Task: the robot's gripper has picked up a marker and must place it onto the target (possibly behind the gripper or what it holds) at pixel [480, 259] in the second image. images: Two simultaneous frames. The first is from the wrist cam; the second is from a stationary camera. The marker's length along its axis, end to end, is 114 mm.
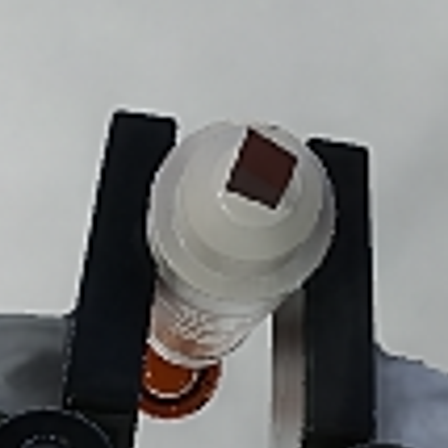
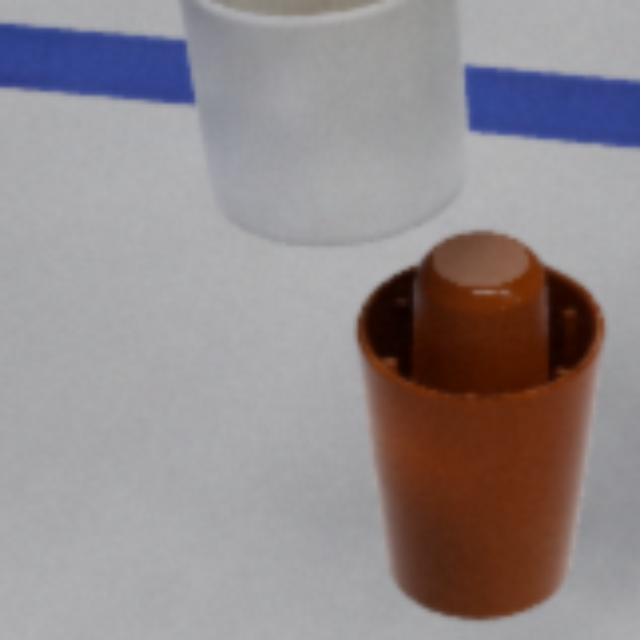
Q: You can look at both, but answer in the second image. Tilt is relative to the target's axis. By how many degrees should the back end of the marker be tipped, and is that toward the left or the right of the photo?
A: 3°, toward the right.
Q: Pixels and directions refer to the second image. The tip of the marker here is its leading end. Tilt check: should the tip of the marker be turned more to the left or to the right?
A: left
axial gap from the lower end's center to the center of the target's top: 6 mm
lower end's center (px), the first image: (193, 311)
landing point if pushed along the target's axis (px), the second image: (343, 247)
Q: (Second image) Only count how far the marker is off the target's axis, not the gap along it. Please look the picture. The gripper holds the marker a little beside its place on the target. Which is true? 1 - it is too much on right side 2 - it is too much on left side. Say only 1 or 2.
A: 2
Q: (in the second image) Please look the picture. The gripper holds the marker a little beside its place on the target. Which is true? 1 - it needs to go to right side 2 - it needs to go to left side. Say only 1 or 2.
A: 1
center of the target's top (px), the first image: (167, 366)
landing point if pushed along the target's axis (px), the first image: (193, 313)
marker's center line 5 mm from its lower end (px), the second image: (332, 111)
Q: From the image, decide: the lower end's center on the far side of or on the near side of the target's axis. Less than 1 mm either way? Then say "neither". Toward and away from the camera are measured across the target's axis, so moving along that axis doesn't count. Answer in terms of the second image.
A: far side
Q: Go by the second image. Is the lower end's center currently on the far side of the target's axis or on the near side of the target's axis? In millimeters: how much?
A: far side, 2 mm
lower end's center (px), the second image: (340, 177)
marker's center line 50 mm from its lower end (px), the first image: (213, 271)
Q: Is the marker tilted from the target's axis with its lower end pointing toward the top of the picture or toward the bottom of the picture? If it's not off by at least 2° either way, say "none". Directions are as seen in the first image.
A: down
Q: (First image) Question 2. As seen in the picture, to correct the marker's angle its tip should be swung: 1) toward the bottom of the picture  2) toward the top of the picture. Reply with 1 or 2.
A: 2
